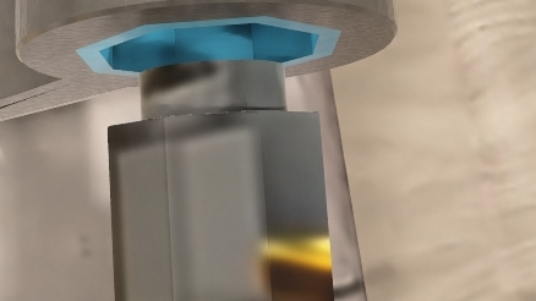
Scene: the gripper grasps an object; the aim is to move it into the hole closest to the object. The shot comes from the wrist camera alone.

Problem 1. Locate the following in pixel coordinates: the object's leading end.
(211, 69)
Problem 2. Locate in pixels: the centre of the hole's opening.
(211, 52)
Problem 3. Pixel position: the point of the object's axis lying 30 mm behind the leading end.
(224, 276)
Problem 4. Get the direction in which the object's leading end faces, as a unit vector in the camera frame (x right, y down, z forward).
[-0.07, -0.99, 0.15]
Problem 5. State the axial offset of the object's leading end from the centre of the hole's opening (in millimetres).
2.6 mm
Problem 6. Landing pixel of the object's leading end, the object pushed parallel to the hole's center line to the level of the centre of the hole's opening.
(210, 52)
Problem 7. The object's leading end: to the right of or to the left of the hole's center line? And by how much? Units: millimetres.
left, 0.1 mm
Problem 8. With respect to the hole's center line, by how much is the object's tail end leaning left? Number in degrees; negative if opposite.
0
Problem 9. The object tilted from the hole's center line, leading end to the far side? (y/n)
no
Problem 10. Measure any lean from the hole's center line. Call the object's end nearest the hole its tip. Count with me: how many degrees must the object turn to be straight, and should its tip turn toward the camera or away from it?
5 degrees, away from the camera.
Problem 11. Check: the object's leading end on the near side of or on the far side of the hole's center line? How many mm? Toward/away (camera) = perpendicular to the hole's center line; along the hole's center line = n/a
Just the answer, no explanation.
far side, 0.1 mm
